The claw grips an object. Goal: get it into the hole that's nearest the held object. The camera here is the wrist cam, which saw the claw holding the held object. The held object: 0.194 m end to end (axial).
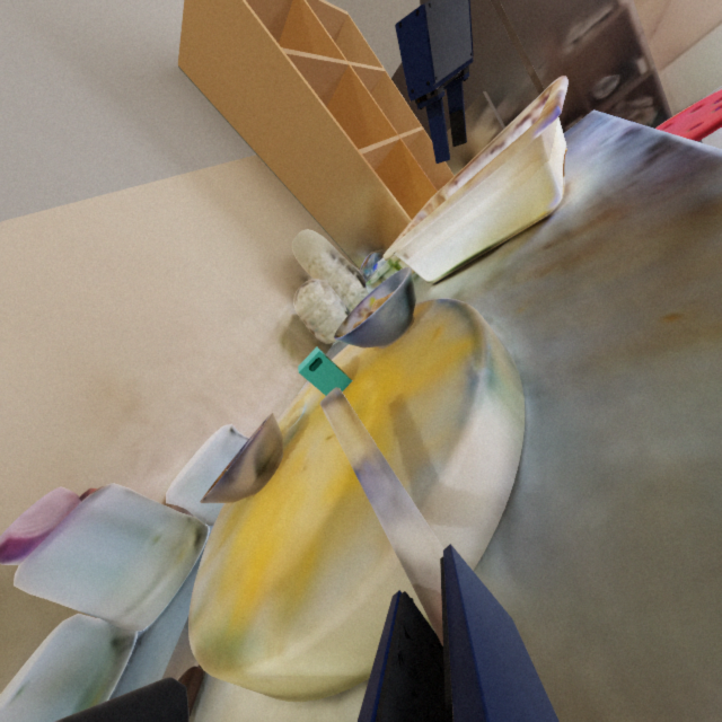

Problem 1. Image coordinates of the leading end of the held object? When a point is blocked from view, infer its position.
x=330, y=397
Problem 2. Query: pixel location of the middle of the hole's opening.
x=315, y=364
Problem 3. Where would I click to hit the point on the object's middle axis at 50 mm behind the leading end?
x=361, y=452
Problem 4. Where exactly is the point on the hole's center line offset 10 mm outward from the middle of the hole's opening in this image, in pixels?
x=316, y=366
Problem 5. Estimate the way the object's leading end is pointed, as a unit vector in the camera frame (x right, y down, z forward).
[-0.44, -0.50, 0.75]
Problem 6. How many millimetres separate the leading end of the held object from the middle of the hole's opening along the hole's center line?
Can't tell exactly when looking along the axis: about 132 to 166 mm. A look from the side would settle it.
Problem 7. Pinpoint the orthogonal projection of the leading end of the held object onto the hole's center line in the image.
x=332, y=405
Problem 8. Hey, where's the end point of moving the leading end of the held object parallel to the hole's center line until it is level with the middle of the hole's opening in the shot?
x=314, y=359
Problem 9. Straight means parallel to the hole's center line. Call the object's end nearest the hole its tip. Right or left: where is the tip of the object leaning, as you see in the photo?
left
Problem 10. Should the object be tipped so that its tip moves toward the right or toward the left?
Its tip should move toward the right.
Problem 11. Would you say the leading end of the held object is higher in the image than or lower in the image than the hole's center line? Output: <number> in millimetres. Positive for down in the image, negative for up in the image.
-7
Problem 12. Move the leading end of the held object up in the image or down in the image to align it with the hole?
down
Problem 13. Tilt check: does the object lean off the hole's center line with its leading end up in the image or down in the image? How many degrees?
up, 21°
